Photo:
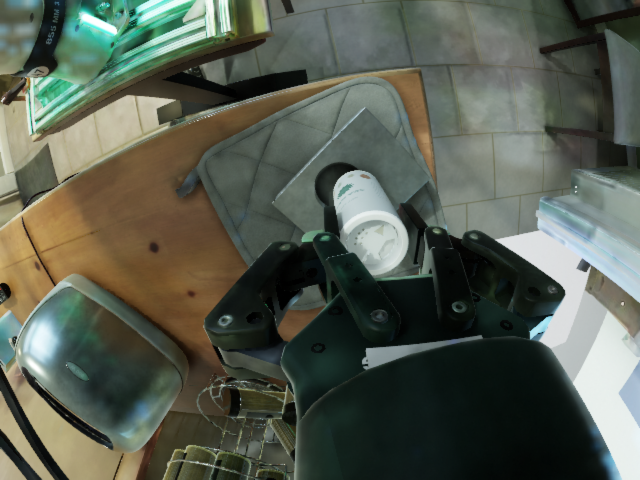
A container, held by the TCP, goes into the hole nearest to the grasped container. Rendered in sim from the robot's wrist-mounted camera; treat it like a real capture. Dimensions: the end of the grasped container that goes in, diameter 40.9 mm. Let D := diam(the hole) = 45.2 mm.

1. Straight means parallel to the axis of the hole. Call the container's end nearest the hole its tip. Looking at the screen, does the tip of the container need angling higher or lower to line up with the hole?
Lower
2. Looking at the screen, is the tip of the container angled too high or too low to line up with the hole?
Too high
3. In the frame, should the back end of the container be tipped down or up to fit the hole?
up
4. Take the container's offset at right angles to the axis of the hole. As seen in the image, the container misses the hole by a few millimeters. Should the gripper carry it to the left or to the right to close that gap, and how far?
To the left, 14.6 mm
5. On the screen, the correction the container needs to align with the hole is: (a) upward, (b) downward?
(a) upward
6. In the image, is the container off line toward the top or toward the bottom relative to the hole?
Toward the bottom
